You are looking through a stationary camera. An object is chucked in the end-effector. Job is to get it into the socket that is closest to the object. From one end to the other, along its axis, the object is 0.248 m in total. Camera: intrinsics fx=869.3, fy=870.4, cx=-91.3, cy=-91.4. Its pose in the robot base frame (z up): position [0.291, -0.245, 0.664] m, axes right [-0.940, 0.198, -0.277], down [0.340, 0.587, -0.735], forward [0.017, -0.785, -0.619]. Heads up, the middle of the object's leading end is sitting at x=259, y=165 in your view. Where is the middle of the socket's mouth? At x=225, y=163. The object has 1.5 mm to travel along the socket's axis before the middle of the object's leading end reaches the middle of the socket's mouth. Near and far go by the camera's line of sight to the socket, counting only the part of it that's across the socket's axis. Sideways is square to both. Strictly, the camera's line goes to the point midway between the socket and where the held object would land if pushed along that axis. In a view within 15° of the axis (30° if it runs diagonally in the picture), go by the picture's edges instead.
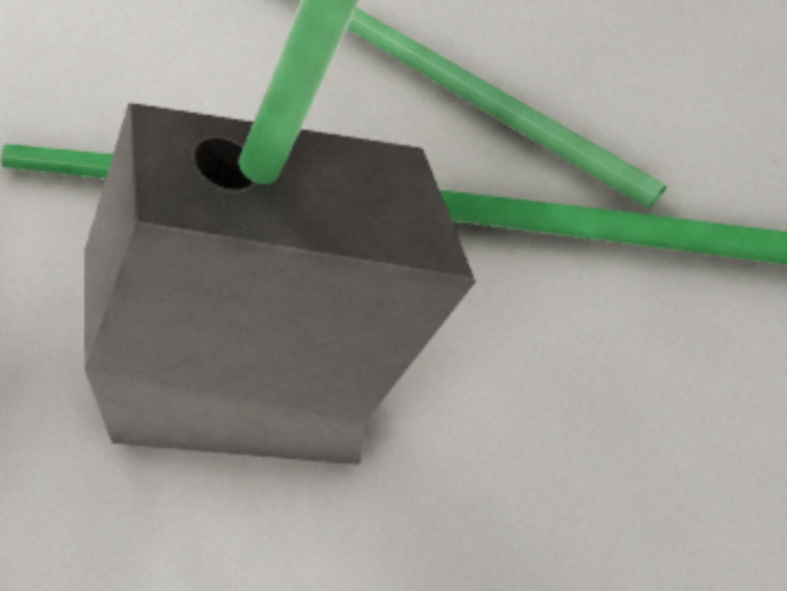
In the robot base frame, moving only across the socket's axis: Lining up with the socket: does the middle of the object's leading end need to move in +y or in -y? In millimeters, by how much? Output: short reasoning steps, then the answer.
Move right ≈ -5.7 mm, along [-0.66, 0.71, -0.23]
Move away from the camera ≈ -2.0 mm, along [-0.67, -0.70, -0.24]
y: -5.7 × 0.71 + -2.0 × -0.7 = -2.6 mm
So: -y, 2.6 mm
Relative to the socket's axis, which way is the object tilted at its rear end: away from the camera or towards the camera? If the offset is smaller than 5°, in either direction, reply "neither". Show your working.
If it were straight, the object would be seen about 44° from end-on
It's seen about 36° from end-on
Its rear end leans 44 - 36 = 8° towards the camera, so its leading end points away from the camera
So: towards
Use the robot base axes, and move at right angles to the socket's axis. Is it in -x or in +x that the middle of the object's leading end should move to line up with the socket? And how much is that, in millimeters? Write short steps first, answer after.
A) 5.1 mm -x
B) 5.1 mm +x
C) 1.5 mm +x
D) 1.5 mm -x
Move right ≈ -5.7 mm, along [-0.66, 0.71, -0.23]
Move away from the camera ≈ -2.0 mm, along [-0.67, -0.70, -0.24]
x: -5.7 × -0.66 + -2.0 × -0.67 = 5.1 mm
So: B
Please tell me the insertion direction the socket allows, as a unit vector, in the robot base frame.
[0.33, 0.00, -0.94]
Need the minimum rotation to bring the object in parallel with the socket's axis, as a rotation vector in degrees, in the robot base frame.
[5, -7, 2]
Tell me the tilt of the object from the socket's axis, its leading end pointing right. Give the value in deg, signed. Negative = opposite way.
1
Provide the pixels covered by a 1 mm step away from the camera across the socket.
3.7
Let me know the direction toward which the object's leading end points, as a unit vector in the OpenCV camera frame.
[0.05, 0.74, 0.67]
